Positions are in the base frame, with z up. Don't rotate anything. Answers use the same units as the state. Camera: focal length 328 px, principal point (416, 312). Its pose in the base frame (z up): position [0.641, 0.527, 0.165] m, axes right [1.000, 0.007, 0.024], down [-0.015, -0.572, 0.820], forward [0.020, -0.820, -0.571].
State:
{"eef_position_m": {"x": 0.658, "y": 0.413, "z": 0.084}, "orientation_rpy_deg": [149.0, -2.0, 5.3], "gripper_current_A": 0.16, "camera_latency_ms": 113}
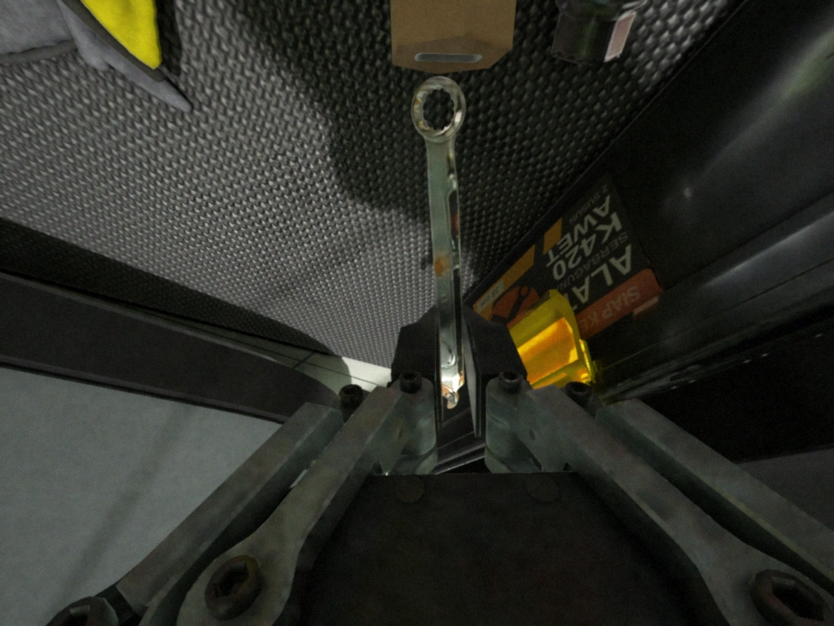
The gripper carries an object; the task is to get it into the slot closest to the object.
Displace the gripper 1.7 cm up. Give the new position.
{"x": 0.658, "y": 0.413, "z": 0.101}
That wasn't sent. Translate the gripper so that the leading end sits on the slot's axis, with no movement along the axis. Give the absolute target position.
{"x": 0.661, "y": 0.413, "z": 0.084}
